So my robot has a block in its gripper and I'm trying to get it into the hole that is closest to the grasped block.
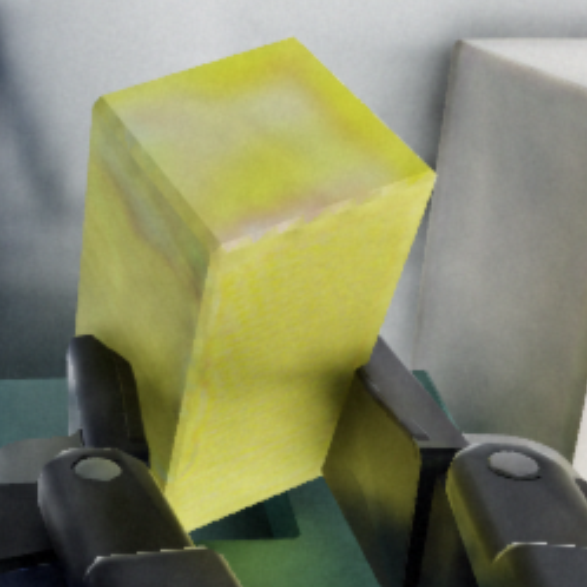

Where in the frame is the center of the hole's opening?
(179, 471)
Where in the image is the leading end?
(195, 436)
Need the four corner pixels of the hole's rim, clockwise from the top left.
(71, 411), (258, 407), (302, 538), (87, 543)
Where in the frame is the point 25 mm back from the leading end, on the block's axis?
(217, 329)
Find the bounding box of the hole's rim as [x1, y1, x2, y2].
[71, 407, 302, 543]
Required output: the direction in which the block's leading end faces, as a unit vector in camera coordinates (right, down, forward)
[0.01, 0.66, 0.75]
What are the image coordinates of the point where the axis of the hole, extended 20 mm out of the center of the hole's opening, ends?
(189, 365)
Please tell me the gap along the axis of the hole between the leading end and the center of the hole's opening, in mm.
7
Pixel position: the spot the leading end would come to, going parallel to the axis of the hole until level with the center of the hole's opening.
(191, 470)
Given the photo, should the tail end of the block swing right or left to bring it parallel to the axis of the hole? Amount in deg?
3° left
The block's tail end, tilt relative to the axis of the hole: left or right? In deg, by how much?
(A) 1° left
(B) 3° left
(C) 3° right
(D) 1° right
C
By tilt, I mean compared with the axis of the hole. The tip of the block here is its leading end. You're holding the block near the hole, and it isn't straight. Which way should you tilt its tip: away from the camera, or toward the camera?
toward
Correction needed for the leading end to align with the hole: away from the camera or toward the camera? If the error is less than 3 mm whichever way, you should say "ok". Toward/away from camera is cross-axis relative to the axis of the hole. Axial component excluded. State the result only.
ok
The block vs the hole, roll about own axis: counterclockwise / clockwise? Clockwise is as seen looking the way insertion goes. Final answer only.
Counterclockwise
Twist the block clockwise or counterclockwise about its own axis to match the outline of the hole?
Clockwise
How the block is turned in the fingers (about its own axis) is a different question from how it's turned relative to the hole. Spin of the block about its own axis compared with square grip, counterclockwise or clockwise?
Counterclockwise
